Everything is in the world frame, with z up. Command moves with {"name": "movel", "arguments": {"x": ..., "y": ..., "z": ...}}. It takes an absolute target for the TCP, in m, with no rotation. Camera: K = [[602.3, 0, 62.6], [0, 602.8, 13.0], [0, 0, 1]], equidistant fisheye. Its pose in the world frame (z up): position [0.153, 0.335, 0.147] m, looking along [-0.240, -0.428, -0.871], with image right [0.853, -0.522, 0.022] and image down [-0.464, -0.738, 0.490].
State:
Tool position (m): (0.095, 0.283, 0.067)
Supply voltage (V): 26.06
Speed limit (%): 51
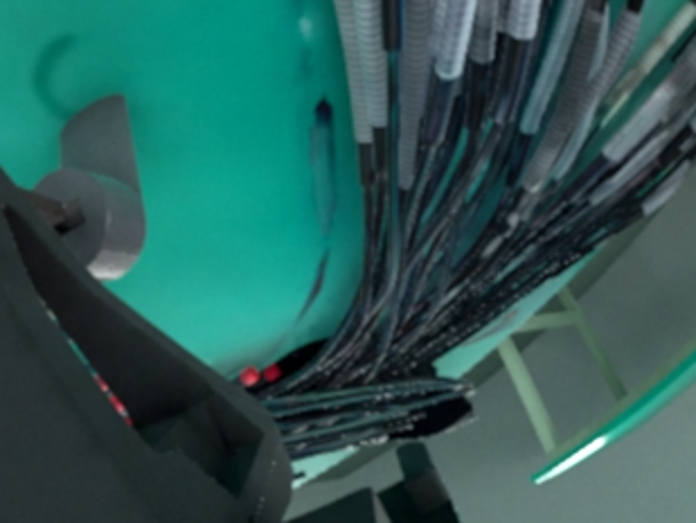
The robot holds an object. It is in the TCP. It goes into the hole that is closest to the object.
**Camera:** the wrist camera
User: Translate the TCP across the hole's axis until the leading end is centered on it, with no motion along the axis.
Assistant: {"name": "movel", "arguments": {"x": 0.095, "y": 0.283, "z": 0.067}}
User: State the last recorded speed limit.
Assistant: 51%
